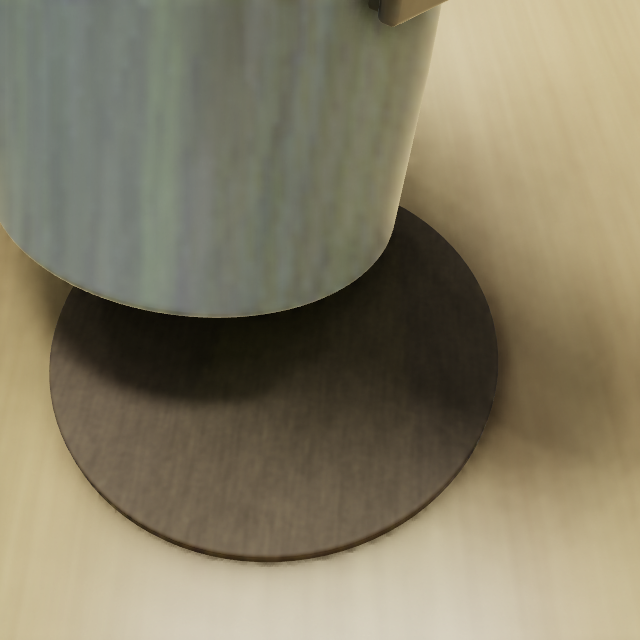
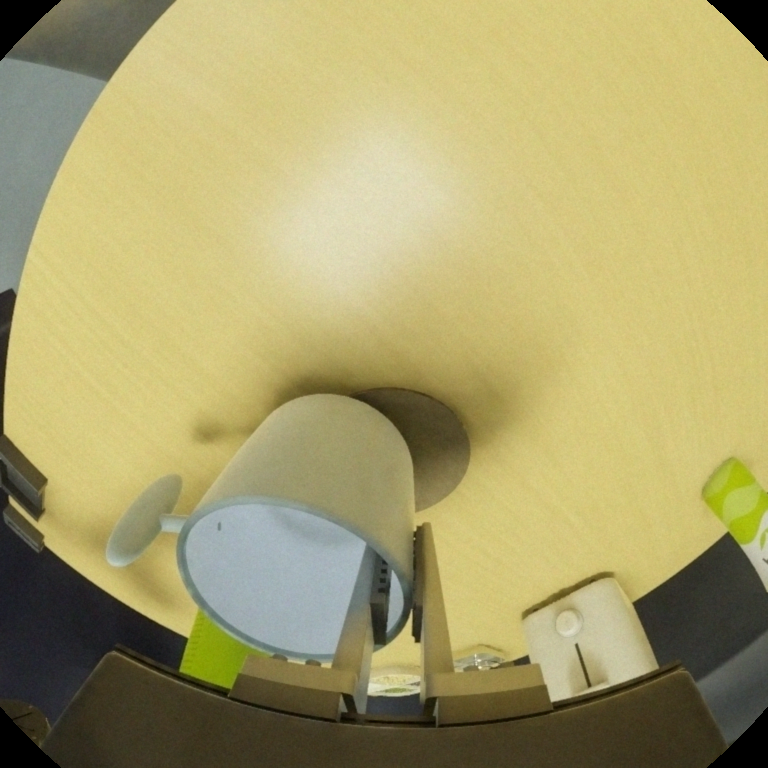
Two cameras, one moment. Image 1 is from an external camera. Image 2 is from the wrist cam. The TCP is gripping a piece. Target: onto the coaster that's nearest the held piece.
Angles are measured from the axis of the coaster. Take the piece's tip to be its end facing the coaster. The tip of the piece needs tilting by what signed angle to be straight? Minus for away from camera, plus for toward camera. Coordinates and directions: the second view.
+16°
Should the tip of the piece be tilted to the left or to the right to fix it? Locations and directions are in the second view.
The tip should be tilted to the left.
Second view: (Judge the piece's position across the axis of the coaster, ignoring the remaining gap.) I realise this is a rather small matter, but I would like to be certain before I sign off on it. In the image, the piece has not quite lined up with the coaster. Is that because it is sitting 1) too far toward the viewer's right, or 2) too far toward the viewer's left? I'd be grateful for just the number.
2
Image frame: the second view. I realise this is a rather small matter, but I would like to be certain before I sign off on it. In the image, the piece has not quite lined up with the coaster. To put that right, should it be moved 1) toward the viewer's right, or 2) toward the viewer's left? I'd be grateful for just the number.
1
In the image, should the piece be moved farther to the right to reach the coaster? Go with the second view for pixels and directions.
Yes
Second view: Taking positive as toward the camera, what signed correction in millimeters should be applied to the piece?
-6.9 mm
